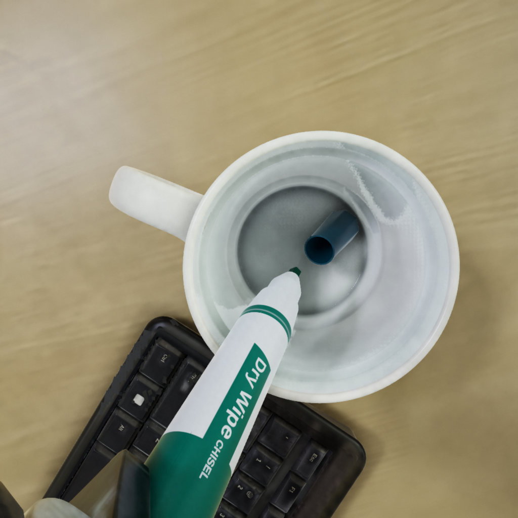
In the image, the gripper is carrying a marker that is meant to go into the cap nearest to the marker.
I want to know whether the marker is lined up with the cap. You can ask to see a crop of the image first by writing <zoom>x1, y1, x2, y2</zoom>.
<zoom>250, 220, 360, 330</zoom>
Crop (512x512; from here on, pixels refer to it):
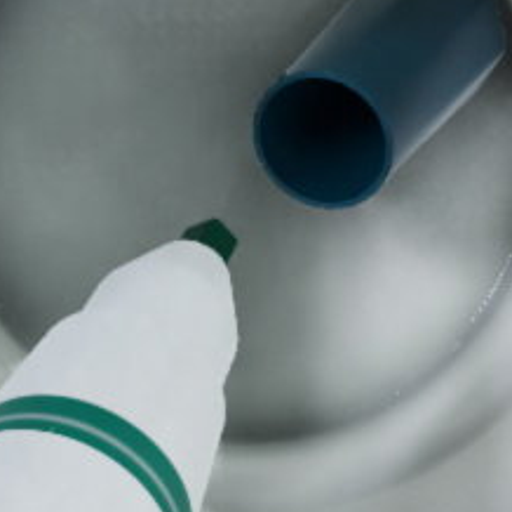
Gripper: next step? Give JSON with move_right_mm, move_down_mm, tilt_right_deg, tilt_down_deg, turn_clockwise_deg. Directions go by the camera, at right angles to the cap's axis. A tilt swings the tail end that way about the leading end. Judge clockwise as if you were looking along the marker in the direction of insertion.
{"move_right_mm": -0.2, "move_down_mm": 3.1, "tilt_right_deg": -7, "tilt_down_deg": -5, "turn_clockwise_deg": 0}
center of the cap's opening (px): [321, 140]
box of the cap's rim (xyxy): [259, 77, 385, 202]
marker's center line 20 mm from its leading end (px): [138, 363]
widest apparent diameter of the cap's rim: 134 px
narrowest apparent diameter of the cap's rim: 116 px
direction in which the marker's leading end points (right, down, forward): [0.34, -0.48, 0.81]
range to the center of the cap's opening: 20.1 cm
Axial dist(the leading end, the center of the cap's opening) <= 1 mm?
no
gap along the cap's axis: 29 mm
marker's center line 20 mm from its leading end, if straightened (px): [107, 336]
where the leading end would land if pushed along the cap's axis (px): [326, 112]
